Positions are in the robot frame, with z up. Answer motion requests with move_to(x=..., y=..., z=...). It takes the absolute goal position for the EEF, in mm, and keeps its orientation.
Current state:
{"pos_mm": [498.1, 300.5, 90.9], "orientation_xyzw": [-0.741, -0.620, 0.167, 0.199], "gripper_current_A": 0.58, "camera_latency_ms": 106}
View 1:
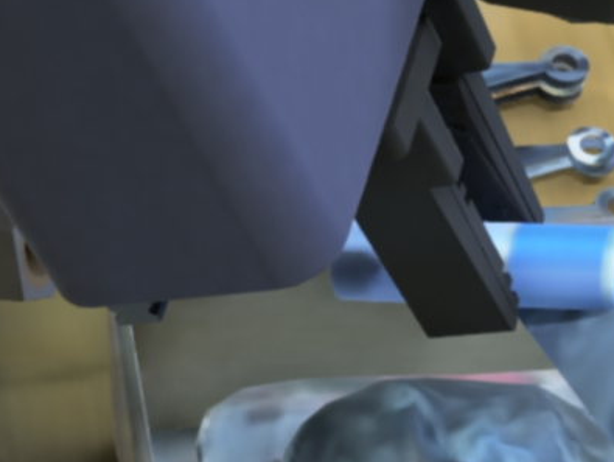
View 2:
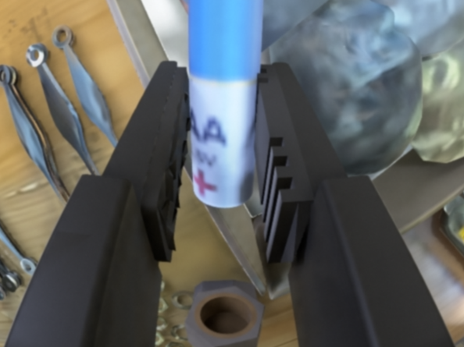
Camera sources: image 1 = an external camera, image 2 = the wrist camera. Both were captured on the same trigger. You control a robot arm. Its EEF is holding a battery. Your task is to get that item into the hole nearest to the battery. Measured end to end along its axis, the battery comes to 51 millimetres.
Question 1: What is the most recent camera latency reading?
106 ms
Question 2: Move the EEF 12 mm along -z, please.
move_to(x=498.1, y=300.5, z=78.9)
